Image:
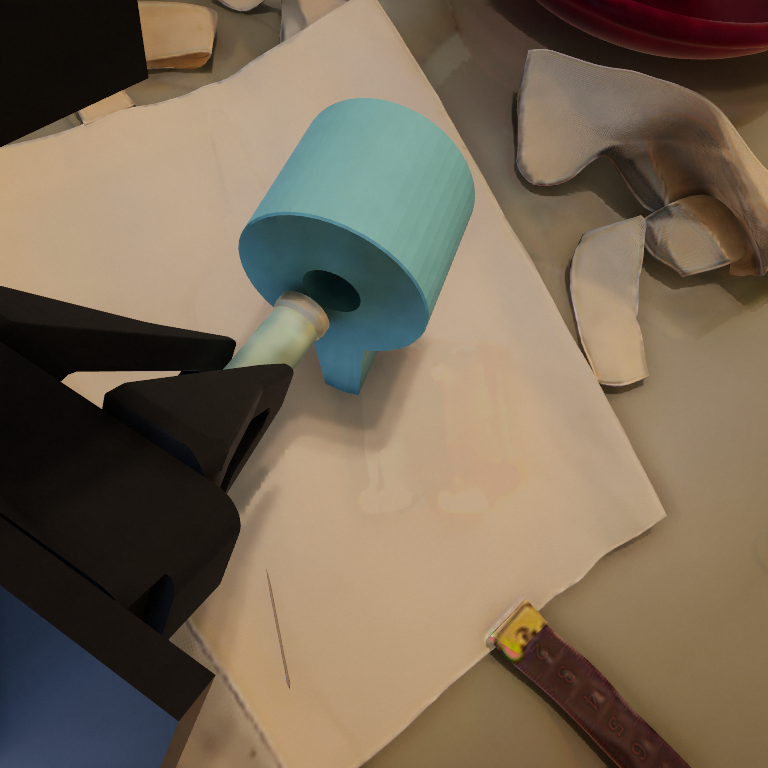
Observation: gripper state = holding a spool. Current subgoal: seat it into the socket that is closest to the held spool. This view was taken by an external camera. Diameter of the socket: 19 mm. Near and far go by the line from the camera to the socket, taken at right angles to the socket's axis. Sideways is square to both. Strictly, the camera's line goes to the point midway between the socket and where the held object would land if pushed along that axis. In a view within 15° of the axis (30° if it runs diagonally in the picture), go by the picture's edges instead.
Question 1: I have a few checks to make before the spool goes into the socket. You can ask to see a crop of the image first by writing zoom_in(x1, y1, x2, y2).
zoom_in(230, 240, 380, 390)
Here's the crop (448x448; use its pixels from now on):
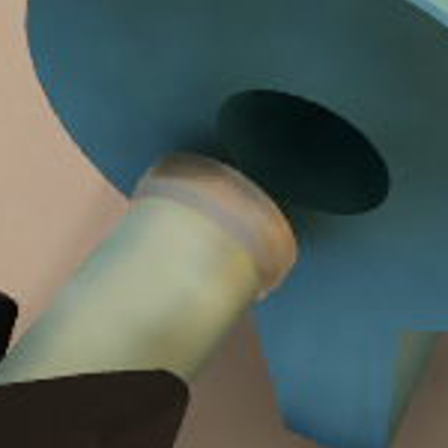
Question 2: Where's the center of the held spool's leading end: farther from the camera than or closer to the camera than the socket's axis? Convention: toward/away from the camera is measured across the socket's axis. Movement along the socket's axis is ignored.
farther
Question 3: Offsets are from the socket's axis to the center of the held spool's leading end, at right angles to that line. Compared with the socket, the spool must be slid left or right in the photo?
Right
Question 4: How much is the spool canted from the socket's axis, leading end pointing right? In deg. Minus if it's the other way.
+10
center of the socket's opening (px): (302, 154)
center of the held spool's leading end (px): (228, 208)
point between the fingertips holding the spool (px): (75, 392)
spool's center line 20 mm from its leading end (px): (119, 345)
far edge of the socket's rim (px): (279, 196)
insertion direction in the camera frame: [0.35, -0.83, 0.43]
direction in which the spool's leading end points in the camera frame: [0.49, -0.75, 0.44]
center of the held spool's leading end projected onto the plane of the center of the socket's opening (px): (239, 189)
